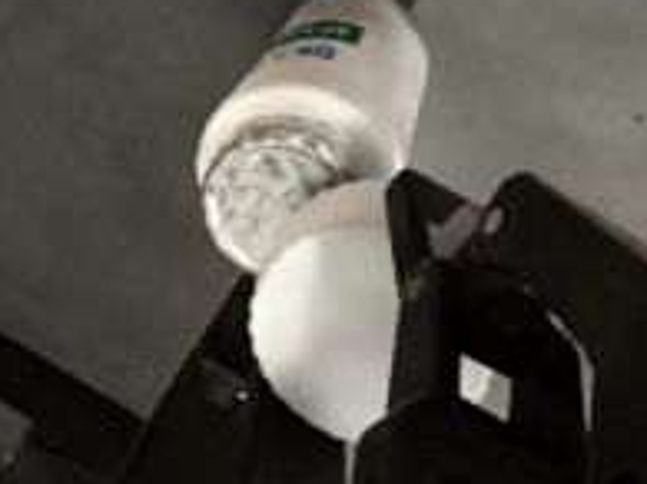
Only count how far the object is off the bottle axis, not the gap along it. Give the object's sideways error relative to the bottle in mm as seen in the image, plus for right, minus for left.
+26.8 mm

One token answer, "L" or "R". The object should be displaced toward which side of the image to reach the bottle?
L

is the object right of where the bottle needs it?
yes

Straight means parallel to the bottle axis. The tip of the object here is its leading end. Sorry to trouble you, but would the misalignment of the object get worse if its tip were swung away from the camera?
Yes

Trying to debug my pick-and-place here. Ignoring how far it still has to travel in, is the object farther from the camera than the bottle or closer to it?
Farther

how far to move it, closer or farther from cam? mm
closer, 4.8 mm

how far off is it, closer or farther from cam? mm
farther, 4.8 mm
